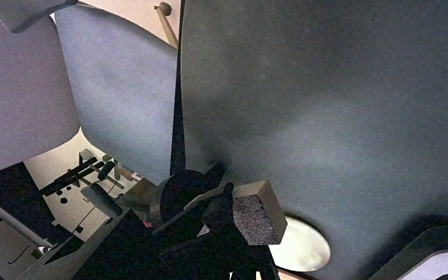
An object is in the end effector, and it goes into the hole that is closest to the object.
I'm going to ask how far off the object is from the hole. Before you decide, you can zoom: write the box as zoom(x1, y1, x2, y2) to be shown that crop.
zoom(130, 110, 300, 280)
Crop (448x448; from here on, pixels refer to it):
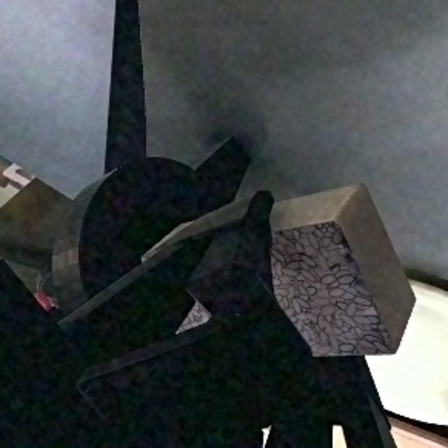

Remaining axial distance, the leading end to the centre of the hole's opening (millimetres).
8.5 mm

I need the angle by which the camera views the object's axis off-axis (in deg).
44°

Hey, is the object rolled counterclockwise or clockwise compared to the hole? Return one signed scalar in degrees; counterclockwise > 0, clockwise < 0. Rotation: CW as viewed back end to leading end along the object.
-14

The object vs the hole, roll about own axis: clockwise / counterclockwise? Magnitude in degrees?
clockwise, 14°

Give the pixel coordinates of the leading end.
(182, 289)

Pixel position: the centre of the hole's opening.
(170, 251)

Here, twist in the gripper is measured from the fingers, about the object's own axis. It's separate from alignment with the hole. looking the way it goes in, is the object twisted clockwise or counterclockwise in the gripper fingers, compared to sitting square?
clockwise

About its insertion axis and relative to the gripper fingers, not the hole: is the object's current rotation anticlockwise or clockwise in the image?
clockwise

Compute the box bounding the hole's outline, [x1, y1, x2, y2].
[117, 191, 217, 314]

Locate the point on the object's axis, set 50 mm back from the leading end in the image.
(305, 273)

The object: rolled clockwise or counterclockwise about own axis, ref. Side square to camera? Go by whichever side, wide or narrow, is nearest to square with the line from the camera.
counterclockwise

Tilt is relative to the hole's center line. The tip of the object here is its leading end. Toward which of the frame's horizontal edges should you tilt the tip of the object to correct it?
Toward the bottom edge

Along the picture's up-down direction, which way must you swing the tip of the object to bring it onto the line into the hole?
Downward

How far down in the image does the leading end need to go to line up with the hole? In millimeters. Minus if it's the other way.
-13.1

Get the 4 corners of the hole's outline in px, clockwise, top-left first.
(154, 191), (217, 265), (188, 314), (117, 235)

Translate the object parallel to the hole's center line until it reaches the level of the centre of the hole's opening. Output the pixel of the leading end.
(167, 292)

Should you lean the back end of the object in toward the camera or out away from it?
toward

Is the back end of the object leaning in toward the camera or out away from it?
away

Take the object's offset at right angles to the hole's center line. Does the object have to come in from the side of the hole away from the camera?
No

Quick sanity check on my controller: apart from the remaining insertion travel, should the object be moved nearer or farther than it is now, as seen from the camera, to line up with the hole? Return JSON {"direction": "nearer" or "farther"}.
{"direction": "farther"}
